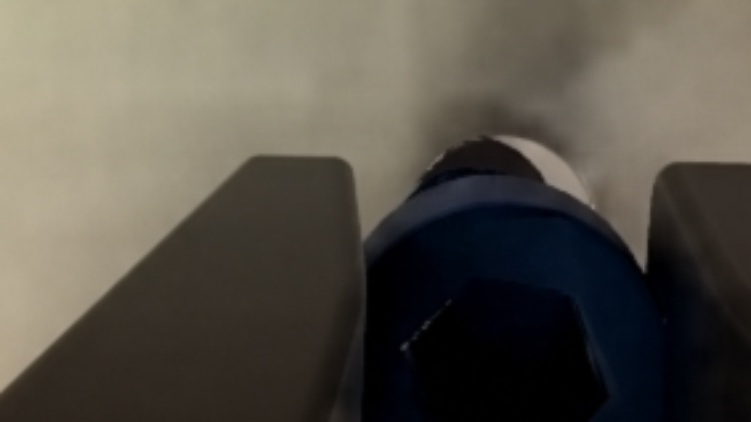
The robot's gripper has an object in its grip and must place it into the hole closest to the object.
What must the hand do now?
Swing the object's rear end 3 degrees to the right and 6 degrees toward the top of the picture, pivoting on its leading end. Shift the object 2 mm to the right and 1 mm toward the top of the picture. Then guide it straight in.
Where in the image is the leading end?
[472, 252]
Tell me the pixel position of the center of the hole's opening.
[501, 232]
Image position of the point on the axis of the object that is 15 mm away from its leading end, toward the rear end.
[487, 309]
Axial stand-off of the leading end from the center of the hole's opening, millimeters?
Hard to tell when looking along the axis: probably 0 to 9 mm. A look from the side would settle it.
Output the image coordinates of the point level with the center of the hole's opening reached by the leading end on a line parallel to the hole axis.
[468, 251]
